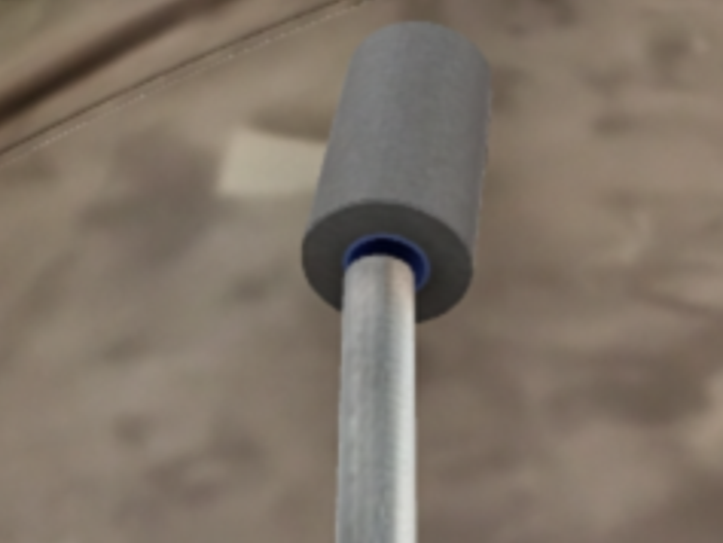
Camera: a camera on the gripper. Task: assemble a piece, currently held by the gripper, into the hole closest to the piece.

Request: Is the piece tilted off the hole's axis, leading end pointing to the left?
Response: Yes

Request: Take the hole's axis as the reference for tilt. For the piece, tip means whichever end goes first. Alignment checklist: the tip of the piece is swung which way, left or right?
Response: left

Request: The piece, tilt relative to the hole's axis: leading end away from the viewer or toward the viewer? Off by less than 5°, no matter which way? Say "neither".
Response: neither

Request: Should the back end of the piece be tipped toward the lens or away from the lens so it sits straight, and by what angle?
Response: Toward the lens, 2.4°

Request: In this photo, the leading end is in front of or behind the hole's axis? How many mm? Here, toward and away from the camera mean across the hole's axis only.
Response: 0 mm

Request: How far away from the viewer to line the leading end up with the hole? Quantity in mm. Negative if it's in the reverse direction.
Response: 0

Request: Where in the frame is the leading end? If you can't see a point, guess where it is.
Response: [379, 274]

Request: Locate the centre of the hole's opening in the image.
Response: [386, 267]

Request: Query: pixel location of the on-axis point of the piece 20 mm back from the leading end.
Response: [376, 404]

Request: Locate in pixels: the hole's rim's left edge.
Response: [347, 260]

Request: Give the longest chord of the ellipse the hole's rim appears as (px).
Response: 77

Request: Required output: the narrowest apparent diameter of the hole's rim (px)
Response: 56

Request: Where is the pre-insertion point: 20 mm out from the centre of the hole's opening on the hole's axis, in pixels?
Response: [365, 388]

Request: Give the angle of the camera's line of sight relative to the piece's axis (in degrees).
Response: 46.7

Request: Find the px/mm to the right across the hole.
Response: 8.2

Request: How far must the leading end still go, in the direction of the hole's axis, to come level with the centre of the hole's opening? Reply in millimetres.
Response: 2 mm

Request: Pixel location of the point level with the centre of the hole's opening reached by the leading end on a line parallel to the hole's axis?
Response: [380, 264]

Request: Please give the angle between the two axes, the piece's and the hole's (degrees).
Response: 6.9
